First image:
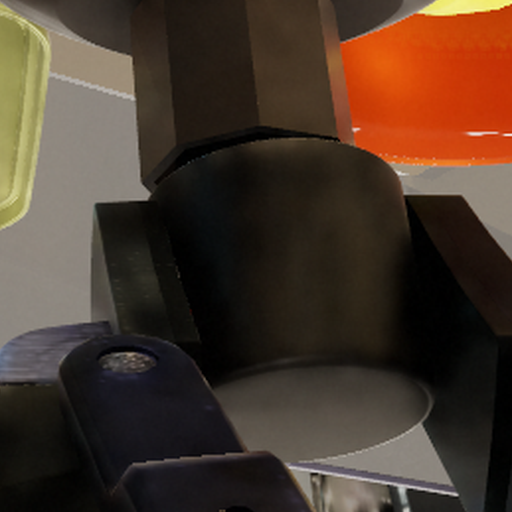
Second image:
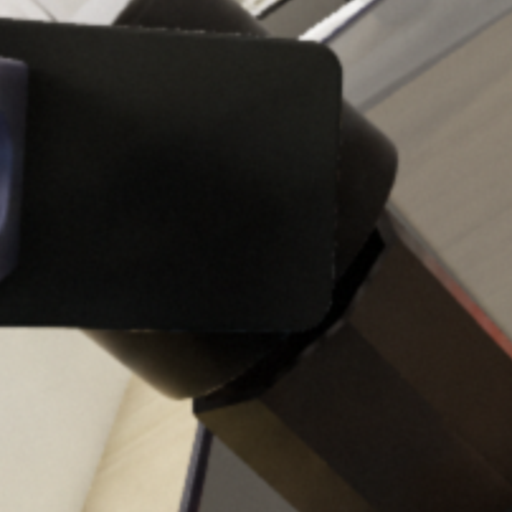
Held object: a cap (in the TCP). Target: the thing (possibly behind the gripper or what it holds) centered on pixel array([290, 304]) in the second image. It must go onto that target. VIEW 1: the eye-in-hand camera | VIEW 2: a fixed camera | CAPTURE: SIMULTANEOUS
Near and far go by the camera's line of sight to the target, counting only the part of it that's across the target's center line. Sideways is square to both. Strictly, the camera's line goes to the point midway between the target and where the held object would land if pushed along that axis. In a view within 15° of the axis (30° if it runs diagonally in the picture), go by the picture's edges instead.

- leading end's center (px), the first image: [270, 205]
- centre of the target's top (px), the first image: [250, 178]
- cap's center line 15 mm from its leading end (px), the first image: [286, 322]
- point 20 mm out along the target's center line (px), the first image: [268, 340]
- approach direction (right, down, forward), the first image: [-0.03, -0.87, 0.48]
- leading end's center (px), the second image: [277, 265]
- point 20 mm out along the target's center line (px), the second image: [131, 143]
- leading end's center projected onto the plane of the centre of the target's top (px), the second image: [296, 284]
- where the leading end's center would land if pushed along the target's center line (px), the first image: [268, 185]
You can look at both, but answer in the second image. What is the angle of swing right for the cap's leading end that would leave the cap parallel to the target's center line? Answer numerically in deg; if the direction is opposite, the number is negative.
-4
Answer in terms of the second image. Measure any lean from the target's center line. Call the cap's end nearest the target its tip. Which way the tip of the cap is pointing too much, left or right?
It points too much to the right.
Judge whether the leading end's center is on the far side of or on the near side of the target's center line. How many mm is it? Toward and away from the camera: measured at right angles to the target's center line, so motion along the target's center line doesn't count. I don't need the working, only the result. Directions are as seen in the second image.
3 mm to the far side
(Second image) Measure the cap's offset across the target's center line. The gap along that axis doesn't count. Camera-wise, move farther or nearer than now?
Nearer
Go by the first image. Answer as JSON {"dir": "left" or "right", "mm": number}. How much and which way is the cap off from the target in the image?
{"dir": "right", "mm": 2}
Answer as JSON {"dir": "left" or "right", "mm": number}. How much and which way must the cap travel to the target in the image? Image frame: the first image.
{"dir": "left", "mm": 2}
